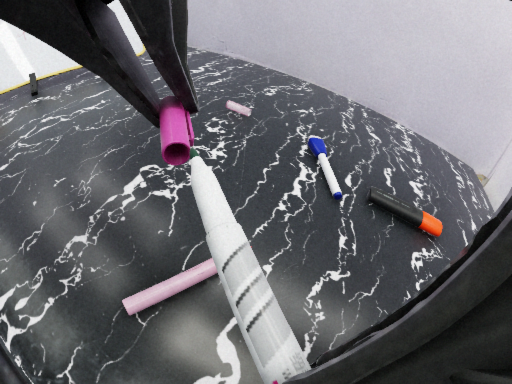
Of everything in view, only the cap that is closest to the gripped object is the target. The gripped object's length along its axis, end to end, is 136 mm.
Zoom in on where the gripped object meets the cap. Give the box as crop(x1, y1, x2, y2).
crop(140, 100, 260, 220)
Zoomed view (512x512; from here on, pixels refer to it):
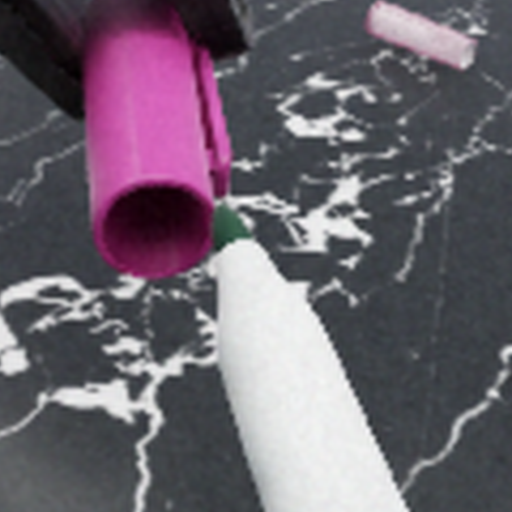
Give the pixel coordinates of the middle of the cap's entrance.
[155, 231]
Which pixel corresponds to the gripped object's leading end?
[221, 207]
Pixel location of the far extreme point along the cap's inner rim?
[164, 272]
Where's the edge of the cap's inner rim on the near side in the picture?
[147, 186]
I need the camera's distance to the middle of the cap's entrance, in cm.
9.2 cm
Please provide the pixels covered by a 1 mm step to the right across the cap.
11.7
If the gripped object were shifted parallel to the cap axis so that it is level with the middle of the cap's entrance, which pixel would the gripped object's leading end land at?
[218, 196]
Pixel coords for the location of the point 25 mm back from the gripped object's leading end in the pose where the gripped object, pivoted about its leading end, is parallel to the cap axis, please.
[271, 428]
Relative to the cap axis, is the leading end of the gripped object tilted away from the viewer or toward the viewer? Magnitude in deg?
Toward, 3 deg
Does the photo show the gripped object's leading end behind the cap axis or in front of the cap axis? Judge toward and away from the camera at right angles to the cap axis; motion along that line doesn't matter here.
In front
